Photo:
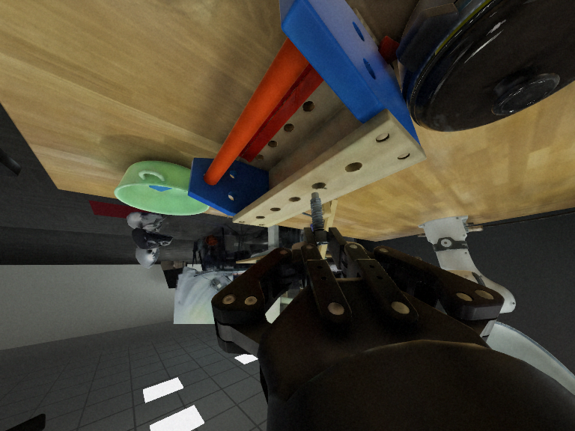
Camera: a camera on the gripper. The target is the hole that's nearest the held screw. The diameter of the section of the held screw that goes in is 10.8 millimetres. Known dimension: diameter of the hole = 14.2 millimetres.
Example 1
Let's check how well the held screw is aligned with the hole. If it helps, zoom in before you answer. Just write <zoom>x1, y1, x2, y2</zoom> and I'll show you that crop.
<zoom>270, 150, 370, 250</zoom>
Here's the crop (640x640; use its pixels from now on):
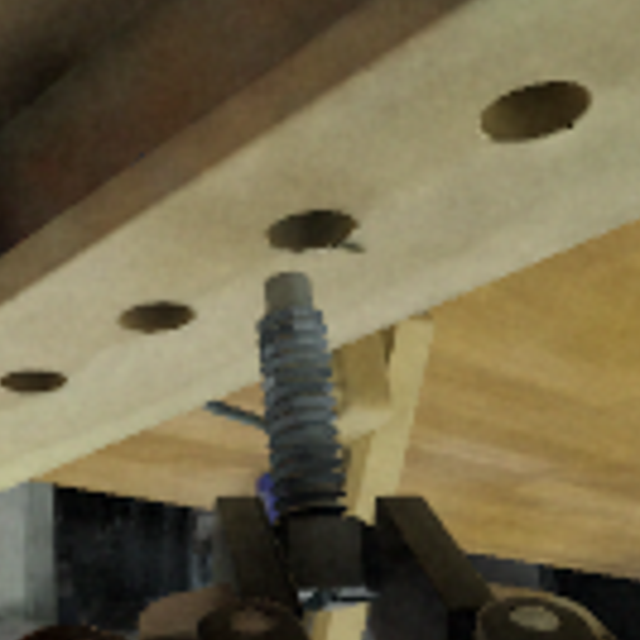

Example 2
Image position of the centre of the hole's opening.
[311, 232]

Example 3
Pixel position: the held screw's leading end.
[286, 280]

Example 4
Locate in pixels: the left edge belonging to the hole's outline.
[266, 239]

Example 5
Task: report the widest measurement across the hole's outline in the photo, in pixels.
91 px

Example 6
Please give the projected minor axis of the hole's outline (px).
40 px

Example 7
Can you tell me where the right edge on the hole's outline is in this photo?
[356, 226]

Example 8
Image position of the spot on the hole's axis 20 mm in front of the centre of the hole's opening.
[325, 346]

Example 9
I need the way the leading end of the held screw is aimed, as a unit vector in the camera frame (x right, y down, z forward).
[-0.04, -0.94, 0.33]

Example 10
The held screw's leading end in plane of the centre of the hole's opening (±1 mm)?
No

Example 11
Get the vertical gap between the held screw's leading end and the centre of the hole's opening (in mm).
8.9 mm

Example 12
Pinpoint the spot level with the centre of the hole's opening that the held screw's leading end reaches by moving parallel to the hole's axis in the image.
[281, 230]

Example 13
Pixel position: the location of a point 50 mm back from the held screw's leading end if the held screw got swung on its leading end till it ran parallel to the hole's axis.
[322, 592]

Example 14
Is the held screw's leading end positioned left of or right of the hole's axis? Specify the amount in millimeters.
Left, 4.7 mm

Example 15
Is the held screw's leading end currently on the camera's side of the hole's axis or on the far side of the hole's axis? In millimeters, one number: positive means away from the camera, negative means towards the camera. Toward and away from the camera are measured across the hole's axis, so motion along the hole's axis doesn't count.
-2.3

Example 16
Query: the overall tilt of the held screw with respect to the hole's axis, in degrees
0.9°
